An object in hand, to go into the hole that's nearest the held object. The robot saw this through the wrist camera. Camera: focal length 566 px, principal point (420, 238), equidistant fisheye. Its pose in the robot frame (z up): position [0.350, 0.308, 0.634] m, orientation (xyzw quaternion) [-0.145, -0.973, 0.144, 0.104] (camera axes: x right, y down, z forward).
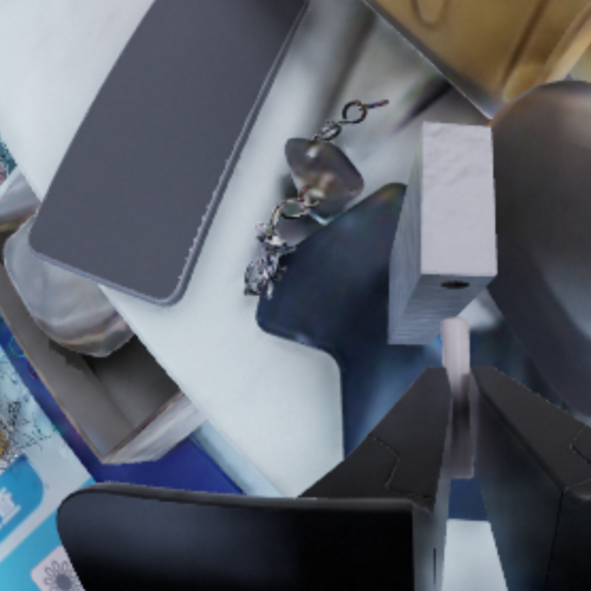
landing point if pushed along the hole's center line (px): (454, 290)
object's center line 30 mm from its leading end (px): (459, 464)
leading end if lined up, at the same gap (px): (455, 315)
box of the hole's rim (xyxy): [439, 281, 470, 288]

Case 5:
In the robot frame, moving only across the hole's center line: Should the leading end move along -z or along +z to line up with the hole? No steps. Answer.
+z
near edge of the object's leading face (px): (454, 316)
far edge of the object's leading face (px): (454, 323)

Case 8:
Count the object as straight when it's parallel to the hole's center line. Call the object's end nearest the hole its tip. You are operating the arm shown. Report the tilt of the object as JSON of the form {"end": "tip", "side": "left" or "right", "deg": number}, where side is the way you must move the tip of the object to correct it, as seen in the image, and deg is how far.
{"end": "tip", "side": "right", "deg": 1.7}

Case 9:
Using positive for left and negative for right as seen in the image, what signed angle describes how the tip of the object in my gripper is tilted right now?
1.7°
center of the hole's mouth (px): (455, 285)
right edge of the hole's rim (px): (470, 284)

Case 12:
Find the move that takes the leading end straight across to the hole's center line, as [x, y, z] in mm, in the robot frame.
[0.9, -0.3, 5.0]

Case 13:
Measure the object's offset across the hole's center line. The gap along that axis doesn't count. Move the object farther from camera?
No

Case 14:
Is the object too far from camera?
Yes

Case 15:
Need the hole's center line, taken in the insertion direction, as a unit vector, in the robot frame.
[-0.33, -0.95, 0.00]
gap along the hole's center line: 6 mm
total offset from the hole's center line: 5 mm
